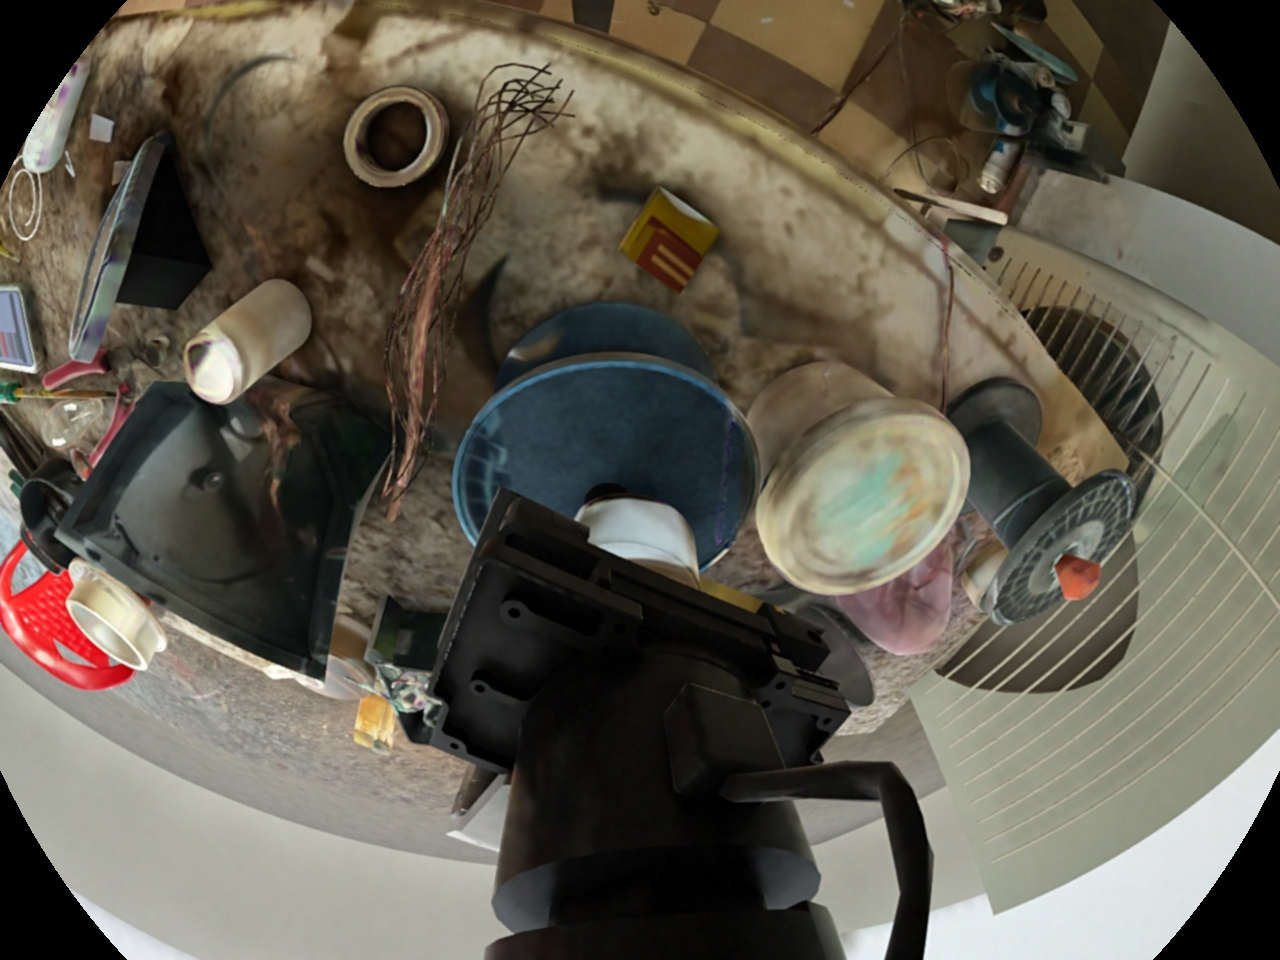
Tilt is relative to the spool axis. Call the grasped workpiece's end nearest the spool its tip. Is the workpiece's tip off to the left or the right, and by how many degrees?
The right, 13°
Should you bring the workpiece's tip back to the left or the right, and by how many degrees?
The left, 13°
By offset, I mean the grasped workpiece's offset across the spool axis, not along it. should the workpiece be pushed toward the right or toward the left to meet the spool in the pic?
toward the left
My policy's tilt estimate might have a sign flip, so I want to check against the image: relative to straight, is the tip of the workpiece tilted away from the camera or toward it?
The tip is tilted away from the camera.
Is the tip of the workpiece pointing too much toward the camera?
No
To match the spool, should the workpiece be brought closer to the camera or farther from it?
Closer
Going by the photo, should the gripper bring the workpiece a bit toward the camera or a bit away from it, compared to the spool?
A bit toward the camera, 13 mm.
